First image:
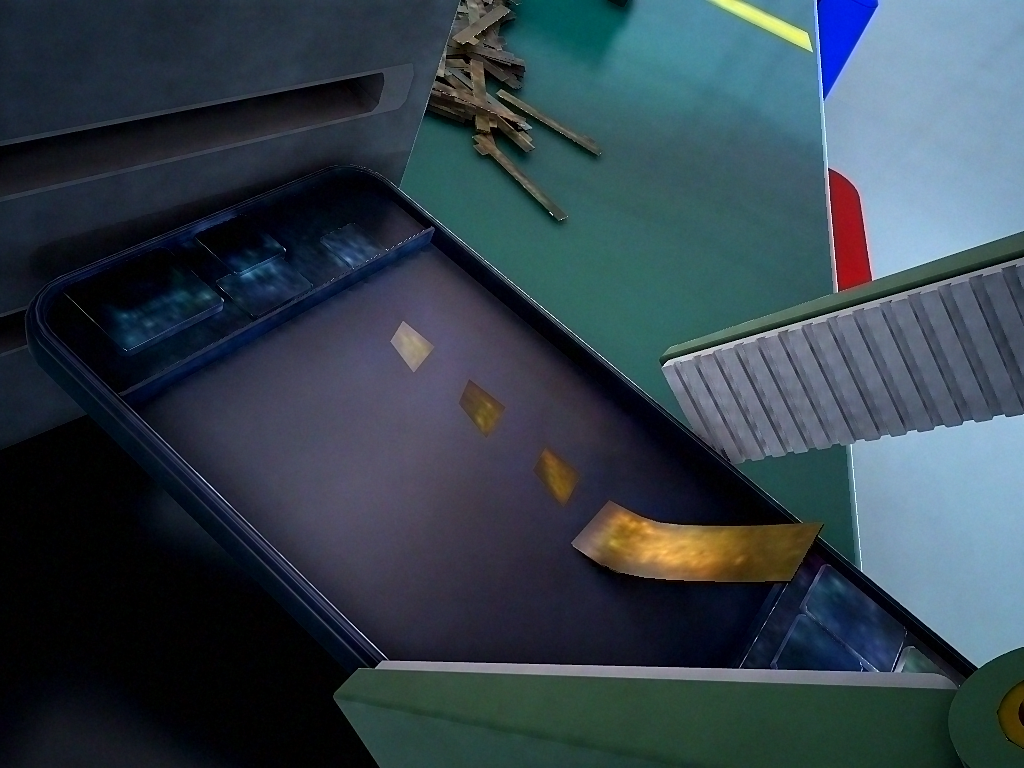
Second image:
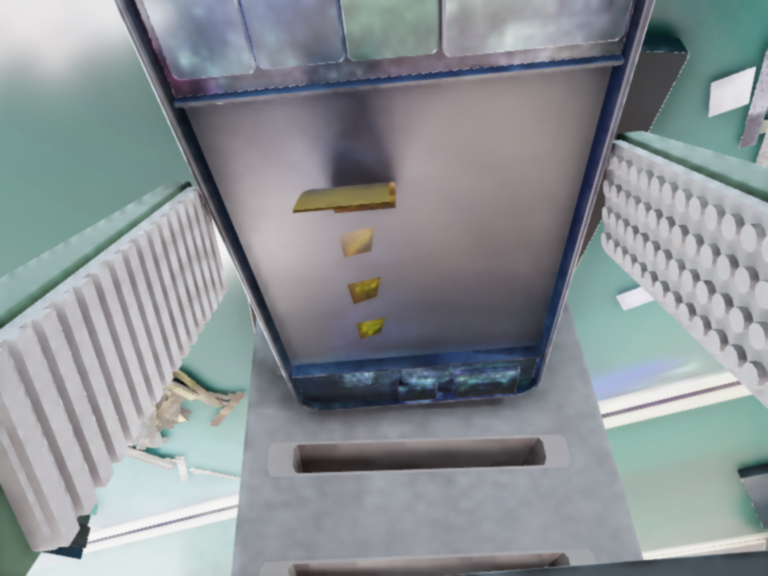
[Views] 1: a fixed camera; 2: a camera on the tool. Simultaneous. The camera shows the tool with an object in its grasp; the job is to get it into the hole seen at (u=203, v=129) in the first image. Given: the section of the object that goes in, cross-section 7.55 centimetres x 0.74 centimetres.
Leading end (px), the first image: [205, 226]
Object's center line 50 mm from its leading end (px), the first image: [410, 408]
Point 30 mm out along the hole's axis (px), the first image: [315, 248]
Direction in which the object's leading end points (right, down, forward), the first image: [-0.75, -0.64, 0.19]
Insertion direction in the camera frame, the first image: [-0.67, -0.69, 0.27]
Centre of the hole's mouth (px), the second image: [420, 454]
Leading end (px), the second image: [417, 395]
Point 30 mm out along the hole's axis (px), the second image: [431, 412]
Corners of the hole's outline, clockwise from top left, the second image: [293, 444], [541, 437], [548, 465], [292, 473]
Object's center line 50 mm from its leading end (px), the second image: [411, 305]
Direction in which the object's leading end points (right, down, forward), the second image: [0.08, 0.59, 0.80]
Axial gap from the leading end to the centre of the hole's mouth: 4 mm
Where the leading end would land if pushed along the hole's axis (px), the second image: [416, 400]
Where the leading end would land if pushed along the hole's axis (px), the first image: [193, 212]
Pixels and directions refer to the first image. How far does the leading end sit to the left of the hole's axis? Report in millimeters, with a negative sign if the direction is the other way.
11
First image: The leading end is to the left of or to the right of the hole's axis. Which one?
Left
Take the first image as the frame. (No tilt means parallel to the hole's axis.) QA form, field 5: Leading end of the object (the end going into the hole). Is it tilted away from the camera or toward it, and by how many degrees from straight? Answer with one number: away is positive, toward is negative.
-4°
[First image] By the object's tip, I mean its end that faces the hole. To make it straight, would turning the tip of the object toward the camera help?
No
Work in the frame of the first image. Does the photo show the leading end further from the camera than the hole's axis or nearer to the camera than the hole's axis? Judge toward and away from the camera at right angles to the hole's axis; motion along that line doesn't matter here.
Further
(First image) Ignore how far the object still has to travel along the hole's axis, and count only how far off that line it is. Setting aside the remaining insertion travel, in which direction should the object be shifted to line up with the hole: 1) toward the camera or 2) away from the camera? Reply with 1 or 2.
1
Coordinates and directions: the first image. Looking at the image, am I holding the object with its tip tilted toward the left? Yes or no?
Yes
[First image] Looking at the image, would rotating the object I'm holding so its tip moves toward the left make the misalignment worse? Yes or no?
Yes
